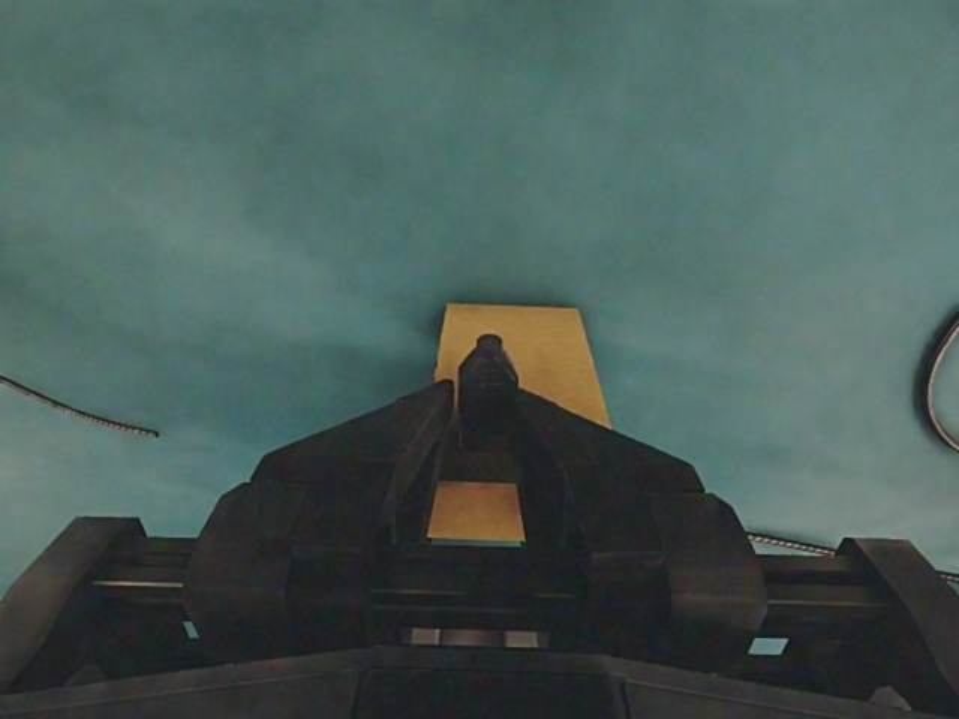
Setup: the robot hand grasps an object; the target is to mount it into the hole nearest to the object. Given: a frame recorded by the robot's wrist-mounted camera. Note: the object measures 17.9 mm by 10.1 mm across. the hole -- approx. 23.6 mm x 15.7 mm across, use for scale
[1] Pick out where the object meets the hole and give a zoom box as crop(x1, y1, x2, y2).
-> crop(400, 320, 580, 500)
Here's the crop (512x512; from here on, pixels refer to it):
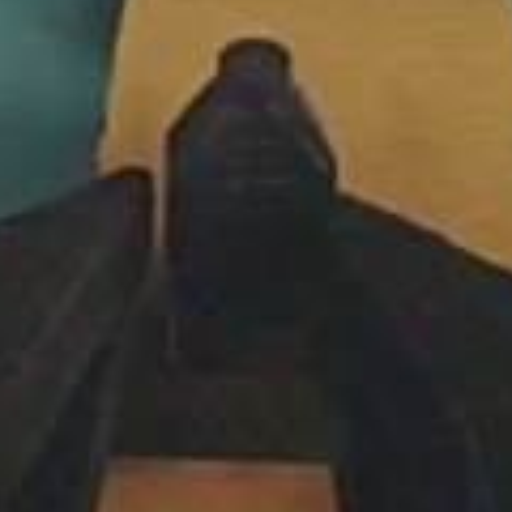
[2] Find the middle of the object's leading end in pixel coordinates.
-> (243, 303)
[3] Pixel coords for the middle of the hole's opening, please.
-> (269, 329)
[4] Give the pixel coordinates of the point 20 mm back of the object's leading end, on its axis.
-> (250, 172)
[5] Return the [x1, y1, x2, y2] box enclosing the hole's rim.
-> [166, 280, 372, 381]
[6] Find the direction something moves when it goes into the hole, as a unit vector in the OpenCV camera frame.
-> [-0.03, 0.82, 0.57]
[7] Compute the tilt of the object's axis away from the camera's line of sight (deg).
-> 45°
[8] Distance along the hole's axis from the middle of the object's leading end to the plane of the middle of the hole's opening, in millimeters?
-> 3.6 mm
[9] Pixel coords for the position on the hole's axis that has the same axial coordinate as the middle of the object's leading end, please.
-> (270, 306)
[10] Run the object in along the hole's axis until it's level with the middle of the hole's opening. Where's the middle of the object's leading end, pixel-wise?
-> (242, 326)
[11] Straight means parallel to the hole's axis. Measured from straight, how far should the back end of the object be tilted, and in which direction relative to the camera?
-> 2°, away from the camera
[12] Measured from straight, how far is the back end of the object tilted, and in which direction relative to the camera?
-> 2°, toward the camera
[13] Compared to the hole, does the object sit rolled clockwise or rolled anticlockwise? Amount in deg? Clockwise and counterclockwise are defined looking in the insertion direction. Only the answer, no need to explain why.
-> Anticlockwise, 10°
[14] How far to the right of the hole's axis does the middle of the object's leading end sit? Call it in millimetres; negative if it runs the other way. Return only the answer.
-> -3.2
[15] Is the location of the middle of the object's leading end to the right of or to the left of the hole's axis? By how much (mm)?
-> Left, 3.2 mm
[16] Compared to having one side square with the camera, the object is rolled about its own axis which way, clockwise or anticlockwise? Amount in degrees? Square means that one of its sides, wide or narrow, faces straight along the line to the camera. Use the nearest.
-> Anticlockwise, 11°
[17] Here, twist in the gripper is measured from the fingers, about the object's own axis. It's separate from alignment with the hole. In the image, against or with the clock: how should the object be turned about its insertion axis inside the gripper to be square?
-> with the clock
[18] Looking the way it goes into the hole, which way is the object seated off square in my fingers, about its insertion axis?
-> Counterclockwise
